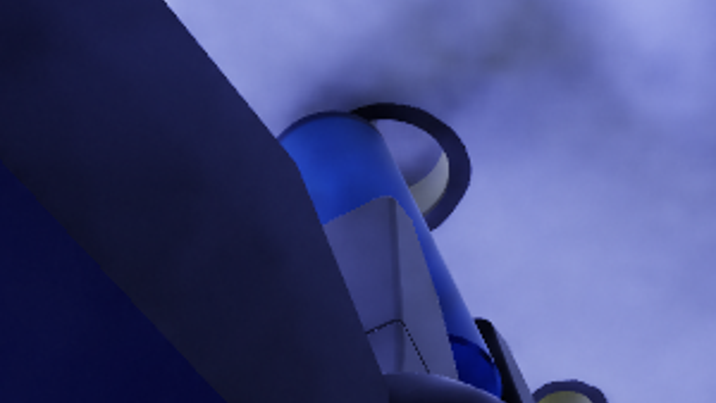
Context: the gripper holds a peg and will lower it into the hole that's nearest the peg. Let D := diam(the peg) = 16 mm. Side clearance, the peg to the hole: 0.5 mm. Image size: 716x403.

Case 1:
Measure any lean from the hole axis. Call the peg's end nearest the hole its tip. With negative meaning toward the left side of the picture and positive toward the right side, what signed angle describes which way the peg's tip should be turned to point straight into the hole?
+10.4°

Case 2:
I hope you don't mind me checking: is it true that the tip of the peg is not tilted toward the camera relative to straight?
Yes

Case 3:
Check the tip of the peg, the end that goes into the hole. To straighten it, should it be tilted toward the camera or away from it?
Toward the camera

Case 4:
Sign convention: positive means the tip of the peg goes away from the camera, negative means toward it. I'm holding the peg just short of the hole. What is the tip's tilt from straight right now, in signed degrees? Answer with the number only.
5.5

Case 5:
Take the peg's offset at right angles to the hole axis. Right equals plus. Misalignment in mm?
-7.1 mm

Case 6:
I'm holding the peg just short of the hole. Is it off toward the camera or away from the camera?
It's off toward the camera.
